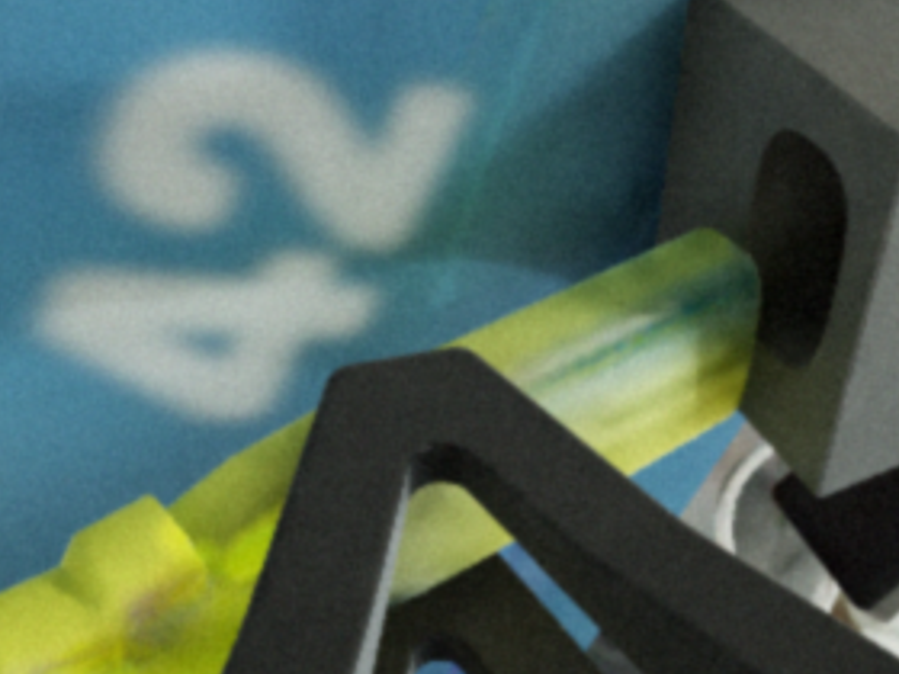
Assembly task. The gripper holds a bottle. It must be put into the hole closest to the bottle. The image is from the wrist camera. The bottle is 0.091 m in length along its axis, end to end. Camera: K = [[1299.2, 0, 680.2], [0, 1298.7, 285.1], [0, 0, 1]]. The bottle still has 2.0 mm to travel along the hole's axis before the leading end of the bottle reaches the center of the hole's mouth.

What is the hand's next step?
Swing the bottle's back end 7 degrees up in the image and 8 degrees farther from the camera, pivoting on its leading end. Move the bottle 5 mm up in the image and 15 mm closer to the camera. Then guide it straight in.
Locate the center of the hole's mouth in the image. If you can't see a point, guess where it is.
(790, 253)
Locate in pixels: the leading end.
(727, 318)
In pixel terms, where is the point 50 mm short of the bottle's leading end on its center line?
(392, 488)
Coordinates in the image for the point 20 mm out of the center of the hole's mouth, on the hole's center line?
(647, 295)
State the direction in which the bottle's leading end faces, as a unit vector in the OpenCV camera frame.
[0.72, -0.34, 0.60]
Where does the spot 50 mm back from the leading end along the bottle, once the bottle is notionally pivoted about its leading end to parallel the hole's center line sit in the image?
(351, 435)
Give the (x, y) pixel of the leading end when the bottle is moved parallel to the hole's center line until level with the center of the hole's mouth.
(740, 314)
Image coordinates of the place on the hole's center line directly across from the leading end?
(776, 257)
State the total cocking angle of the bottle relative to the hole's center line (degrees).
11 degrees
